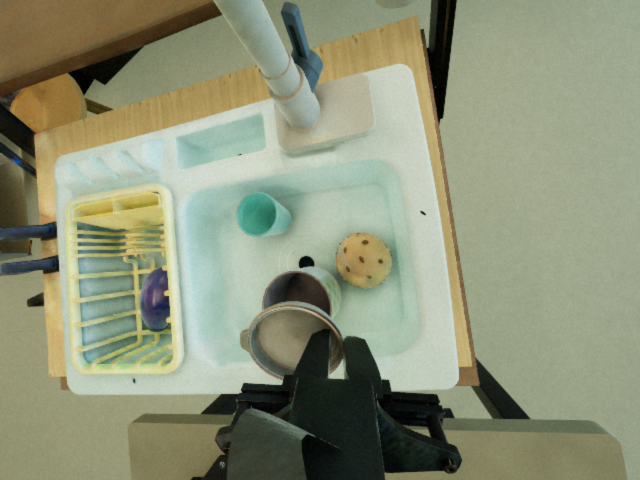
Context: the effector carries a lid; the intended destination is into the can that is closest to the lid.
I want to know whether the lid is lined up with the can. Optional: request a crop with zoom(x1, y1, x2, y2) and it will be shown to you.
zoom(220, 190, 420, 390)
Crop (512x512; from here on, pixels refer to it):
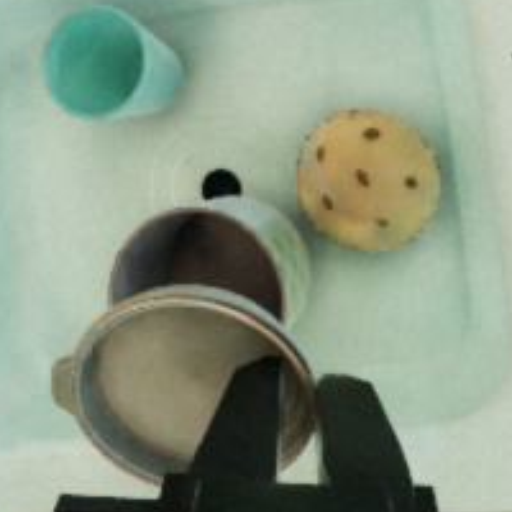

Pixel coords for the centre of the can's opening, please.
(194, 300)

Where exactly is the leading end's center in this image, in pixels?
(196, 376)

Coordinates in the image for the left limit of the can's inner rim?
(111, 296)

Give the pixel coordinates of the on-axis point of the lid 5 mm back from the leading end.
(193, 389)

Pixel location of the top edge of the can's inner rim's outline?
(194, 211)

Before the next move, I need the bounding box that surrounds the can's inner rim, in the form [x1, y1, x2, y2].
[112, 212, 280, 390]

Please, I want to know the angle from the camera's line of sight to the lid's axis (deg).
42.8 degrees

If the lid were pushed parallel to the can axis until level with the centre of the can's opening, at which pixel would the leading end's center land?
(235, 333)

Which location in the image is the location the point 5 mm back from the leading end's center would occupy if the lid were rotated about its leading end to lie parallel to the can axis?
(191, 382)

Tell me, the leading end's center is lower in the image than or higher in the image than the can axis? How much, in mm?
lower, 10 mm

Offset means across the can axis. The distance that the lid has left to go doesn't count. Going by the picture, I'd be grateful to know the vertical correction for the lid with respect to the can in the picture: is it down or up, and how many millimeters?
Up, 10 mm

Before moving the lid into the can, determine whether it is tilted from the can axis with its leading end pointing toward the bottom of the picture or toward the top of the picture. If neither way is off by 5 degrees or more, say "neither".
up
